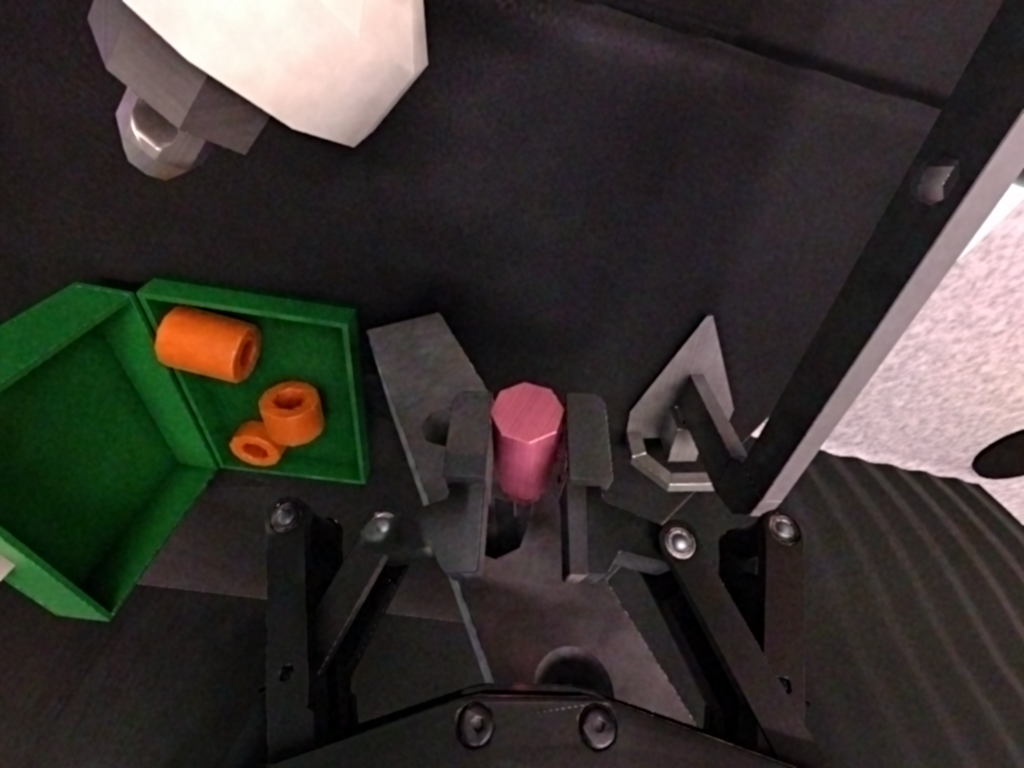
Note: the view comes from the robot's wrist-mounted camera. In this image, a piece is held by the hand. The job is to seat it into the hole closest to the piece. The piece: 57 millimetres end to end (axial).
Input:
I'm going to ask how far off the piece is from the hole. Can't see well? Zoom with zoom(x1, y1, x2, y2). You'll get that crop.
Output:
zoom(420, 360, 670, 610)
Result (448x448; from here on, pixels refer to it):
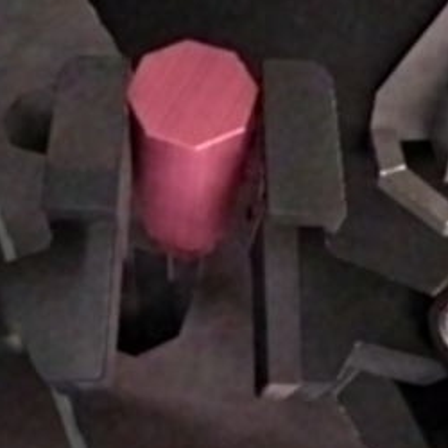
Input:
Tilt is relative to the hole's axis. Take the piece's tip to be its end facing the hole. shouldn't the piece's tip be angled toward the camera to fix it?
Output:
yes
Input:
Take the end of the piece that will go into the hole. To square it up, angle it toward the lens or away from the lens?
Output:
Toward the lens
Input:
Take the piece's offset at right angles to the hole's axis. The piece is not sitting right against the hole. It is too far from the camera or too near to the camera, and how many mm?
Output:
Too far from the camera, by 1.5 mm.
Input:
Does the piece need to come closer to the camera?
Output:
Yes.
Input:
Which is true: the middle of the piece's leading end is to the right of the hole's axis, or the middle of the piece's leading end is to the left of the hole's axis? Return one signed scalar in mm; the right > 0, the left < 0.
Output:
8.7
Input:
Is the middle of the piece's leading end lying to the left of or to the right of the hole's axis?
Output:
right
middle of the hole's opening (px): [134, 298]
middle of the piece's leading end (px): [185, 285]
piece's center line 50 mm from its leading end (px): [190, 124]
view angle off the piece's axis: 21°
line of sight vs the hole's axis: 29°
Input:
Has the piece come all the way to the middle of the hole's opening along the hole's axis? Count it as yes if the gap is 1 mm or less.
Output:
yes
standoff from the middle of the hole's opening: 0.7 mm
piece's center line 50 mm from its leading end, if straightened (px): [185, 76]
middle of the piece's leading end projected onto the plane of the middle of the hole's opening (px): [185, 288]
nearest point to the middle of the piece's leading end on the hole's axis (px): [133, 296]
